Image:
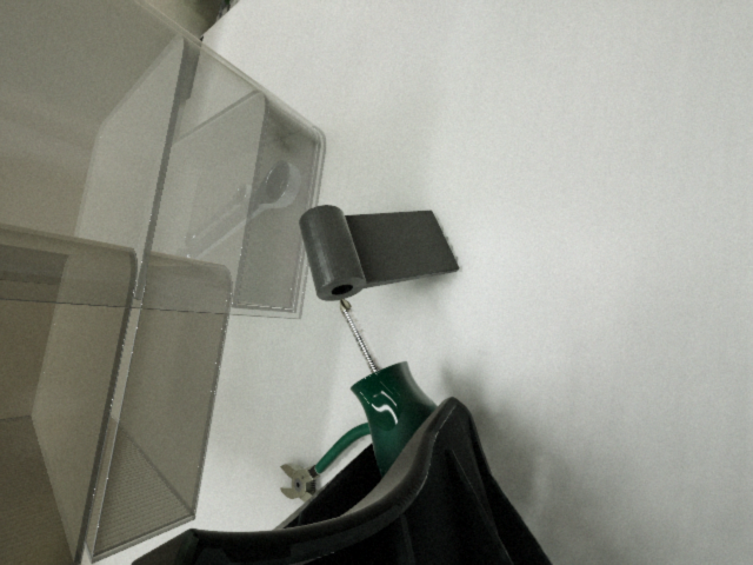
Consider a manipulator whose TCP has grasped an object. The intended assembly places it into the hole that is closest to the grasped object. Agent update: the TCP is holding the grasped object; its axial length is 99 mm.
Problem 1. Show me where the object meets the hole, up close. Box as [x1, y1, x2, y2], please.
[260, 240, 380, 360]
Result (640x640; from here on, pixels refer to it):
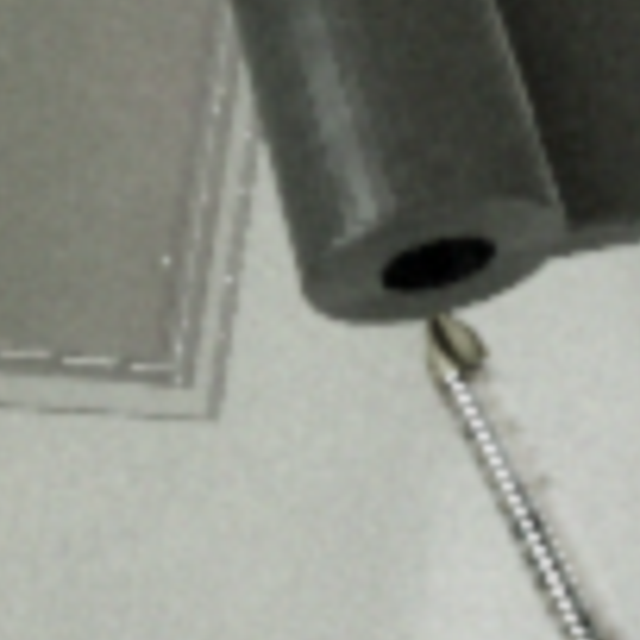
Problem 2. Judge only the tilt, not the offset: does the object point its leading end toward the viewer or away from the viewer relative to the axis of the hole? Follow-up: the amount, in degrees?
2° toward
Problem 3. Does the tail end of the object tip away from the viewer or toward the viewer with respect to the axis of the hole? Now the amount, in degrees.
2° away
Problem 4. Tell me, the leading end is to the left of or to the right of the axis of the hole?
Left
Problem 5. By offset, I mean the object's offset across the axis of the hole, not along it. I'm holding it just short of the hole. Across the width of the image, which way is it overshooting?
To the left.
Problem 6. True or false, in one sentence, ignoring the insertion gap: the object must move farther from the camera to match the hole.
False, it must not move farther from the camera.
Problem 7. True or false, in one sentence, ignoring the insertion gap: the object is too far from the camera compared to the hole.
True, it is too far from the camera.
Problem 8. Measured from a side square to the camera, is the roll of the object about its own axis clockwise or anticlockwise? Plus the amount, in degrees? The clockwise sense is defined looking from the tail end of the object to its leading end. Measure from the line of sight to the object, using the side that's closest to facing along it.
Hard to tell from this view: probably between 33° clockwise and 12° anticlockwise. A closer look or another angle would help.
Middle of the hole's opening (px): [438, 264]
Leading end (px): [434, 316]
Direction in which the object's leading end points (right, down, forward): [-0.45, -0.82, 0.34]
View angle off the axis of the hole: 66°
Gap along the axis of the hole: 2.2 mm
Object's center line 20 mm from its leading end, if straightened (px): [491, 515]
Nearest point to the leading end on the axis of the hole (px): [444, 286]
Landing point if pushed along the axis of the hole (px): [428, 295]
